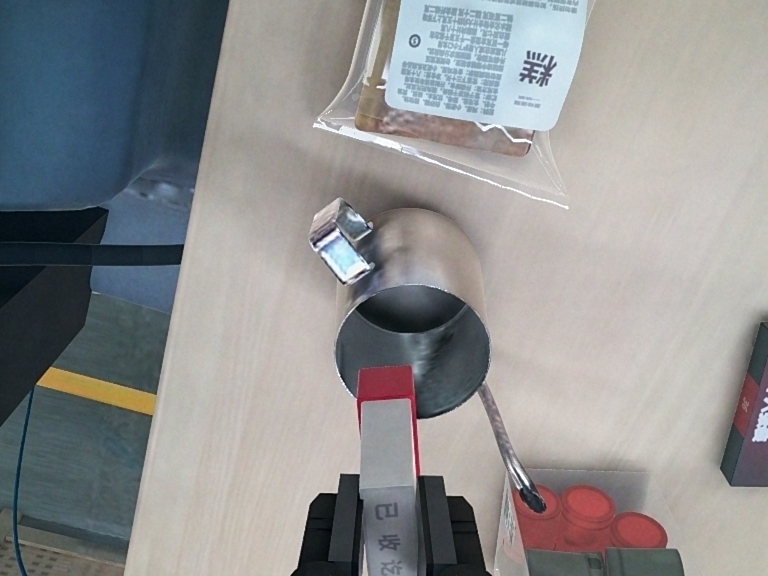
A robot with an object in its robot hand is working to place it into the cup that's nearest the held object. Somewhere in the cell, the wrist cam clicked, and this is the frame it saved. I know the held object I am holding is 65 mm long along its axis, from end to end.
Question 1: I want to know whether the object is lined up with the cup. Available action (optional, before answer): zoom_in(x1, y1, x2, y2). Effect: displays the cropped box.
zoom_in(220, 126, 670, 576)
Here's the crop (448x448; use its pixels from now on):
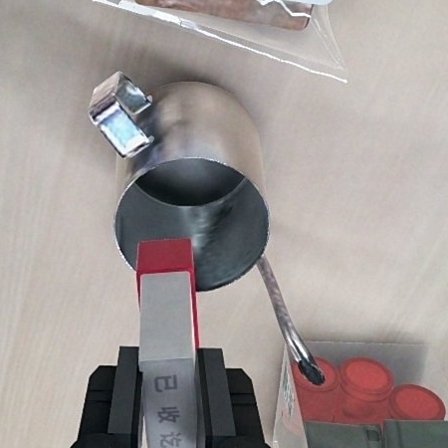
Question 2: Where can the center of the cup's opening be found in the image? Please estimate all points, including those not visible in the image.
(191, 228)
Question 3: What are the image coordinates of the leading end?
(168, 290)
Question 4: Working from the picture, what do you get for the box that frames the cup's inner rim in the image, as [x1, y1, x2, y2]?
[115, 159, 268, 291]
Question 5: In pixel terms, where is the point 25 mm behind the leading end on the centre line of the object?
(169, 330)
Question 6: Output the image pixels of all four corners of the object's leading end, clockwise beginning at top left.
(137, 241), (191, 237), (198, 338), (147, 341)
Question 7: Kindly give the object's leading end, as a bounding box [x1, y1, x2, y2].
[137, 237, 198, 341]
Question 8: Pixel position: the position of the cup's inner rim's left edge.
(114, 229)
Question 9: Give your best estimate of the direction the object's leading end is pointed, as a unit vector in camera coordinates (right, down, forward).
[0.00, -0.31, 0.95]
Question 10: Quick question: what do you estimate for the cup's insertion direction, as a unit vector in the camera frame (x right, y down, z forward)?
[0.01, -0.43, 0.90]
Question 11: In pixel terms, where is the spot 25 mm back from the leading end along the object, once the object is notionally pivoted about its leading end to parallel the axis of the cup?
(168, 339)
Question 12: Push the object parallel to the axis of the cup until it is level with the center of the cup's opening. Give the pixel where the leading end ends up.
(169, 219)
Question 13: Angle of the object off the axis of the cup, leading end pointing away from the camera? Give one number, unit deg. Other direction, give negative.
+7
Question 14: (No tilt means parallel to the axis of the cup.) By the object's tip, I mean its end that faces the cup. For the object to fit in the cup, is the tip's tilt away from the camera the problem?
Yes
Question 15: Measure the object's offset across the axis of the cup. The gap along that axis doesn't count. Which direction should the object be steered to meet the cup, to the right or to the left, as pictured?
It should be steered to the right.
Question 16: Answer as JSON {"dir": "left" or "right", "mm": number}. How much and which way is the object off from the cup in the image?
{"dir": "left", "mm": 8.8}
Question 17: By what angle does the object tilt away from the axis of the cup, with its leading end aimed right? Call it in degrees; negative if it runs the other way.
-1
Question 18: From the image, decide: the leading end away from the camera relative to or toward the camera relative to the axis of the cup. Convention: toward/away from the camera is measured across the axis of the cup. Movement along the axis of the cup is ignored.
Toward
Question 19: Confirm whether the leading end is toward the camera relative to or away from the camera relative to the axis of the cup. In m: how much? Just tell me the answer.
0.0040 m toward
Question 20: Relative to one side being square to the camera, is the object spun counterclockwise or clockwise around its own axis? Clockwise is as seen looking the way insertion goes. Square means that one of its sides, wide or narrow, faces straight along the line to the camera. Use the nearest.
Counterclockwise
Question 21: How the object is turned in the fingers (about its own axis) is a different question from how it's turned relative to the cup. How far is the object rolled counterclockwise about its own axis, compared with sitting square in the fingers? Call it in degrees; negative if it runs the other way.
+6
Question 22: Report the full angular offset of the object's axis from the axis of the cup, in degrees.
7
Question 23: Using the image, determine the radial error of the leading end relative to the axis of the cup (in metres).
0.0097
